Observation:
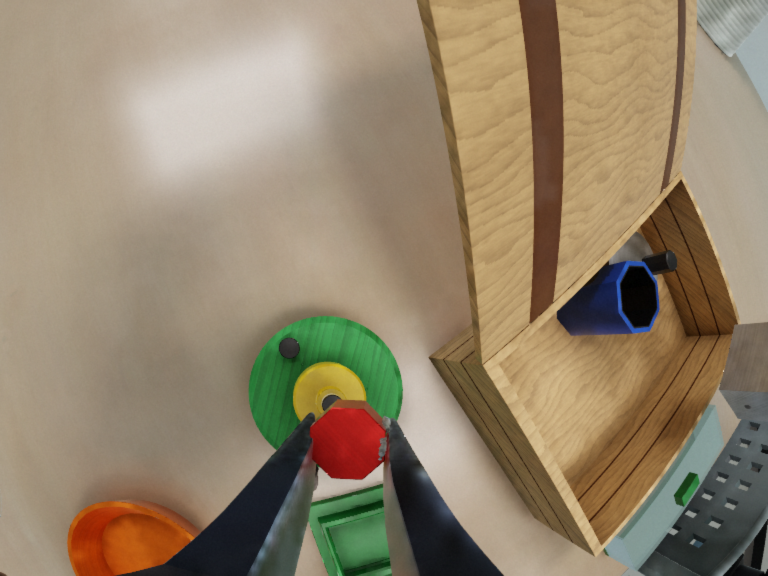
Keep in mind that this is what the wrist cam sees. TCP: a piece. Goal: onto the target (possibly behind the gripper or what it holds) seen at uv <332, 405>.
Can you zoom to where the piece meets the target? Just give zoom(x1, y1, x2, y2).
zoom(290, 360, 410, 480)
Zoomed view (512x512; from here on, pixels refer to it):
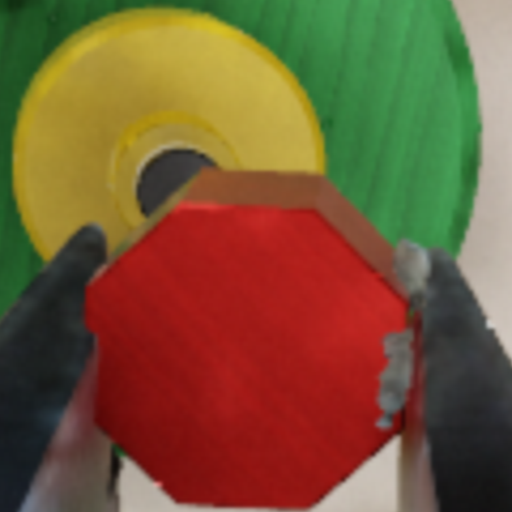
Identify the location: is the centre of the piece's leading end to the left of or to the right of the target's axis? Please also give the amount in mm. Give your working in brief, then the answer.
Leading end at [259, 306], target at [182, 193]
Gap along the axis ≈ 29.9 mm
Pushed straight on, it lands at [210, 223]
Its miss has a component of 27.9 px to the right
Scale that way ≈ 11.28 px/mm
Offset = 27.9 / 11.28 = 2.5 mm
Final answer: Right, 2.5 mm
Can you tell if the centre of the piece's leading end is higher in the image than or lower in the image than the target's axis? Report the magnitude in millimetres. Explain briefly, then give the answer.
Leading end at [259, 306], target at [182, 193]
Gap along the axis ≈ 29.9 mm
Pushed straight on, it lands at [210, 223]
Its miss has a component of 29.9 px toward the bottom of the picture
Scale that way ≈ 10.97 px/mm
Offset = 29.9 / 10.97 = 2.7 mm
Final answer: Lower, 2.7 mm
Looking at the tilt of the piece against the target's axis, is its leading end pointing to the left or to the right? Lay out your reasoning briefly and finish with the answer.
Leading end at [259, 306]
10 mm back along its center line: [249, 343]
If it were straight, that would be at [281, 344]
The difference has a component of 31.6 px to the left
At about 15.39 px/mm, that's 31.6 / 15.39 = 2.1 mm
Its back end leans asin(2.1 / 10) = 12° that way, so its leading end points to the right
Final answer: Right
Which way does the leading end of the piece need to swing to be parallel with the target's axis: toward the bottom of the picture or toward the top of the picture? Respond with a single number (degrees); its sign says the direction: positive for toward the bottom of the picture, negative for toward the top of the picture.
-1
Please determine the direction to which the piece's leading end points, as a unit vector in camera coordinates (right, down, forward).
[-0.02, 0.14, 0.99]
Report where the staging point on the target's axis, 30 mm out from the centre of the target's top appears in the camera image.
[224, 271]
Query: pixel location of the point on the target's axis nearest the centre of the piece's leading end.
[223, 271]
